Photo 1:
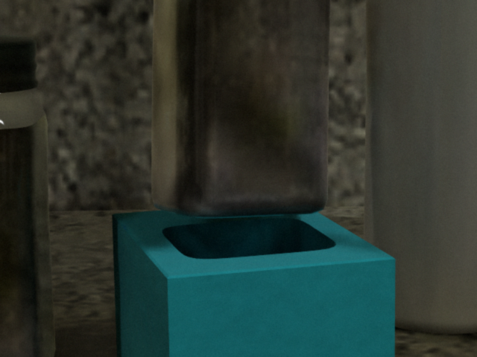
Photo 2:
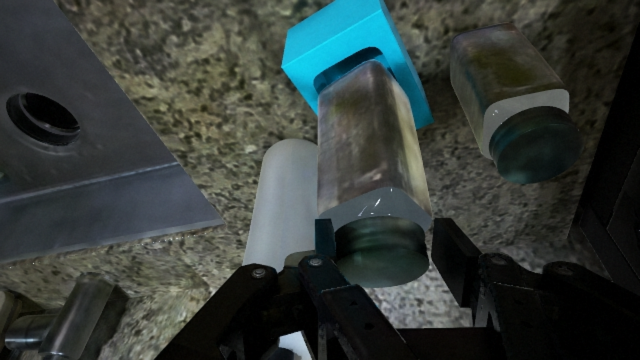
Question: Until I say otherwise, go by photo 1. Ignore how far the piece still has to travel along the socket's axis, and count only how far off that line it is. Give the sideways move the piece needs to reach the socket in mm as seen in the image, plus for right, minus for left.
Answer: +2.6 mm
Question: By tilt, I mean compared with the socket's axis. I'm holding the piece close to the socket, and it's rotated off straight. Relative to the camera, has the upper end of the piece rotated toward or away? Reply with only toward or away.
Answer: away
